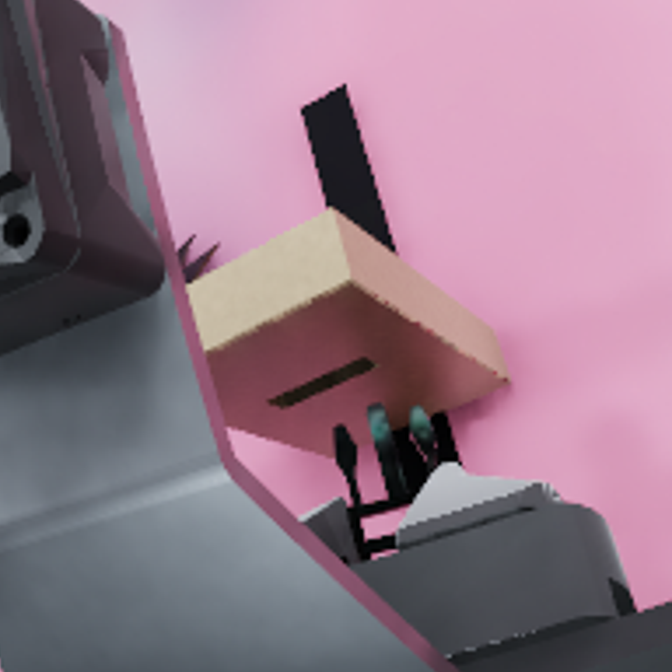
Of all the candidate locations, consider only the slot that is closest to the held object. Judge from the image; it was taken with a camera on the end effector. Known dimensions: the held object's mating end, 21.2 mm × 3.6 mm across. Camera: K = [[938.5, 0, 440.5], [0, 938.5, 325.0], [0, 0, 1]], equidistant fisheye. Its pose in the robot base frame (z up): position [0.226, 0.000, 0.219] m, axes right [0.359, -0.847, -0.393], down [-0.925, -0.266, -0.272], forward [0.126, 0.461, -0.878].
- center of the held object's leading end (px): (374, 406)
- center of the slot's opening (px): (322, 383)
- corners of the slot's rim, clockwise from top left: (264, 402), (363, 356), (380, 365), (284, 409)
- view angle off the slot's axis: 68°
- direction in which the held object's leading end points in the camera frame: [-0.26, -0.88, 0.39]
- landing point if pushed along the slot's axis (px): (363, 368)
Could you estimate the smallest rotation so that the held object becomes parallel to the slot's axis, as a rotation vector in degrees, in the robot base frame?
[0, 0, 1]
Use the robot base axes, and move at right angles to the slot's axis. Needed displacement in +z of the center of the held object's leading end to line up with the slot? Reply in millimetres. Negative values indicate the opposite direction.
1.4
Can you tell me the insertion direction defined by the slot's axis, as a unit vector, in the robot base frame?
[0.76, 0.65, 0.00]
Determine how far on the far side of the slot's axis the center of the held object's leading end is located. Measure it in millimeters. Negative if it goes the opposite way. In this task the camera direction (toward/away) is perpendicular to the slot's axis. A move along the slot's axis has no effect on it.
-2.7
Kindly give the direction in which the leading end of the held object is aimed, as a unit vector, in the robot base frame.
[0.77, 0.64, 0.00]
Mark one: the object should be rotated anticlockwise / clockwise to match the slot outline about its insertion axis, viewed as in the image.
anticlockwise
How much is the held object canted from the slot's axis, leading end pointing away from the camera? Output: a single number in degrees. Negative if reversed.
0
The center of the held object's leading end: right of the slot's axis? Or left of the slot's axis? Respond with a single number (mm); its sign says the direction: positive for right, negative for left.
9.5
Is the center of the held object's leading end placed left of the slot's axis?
no
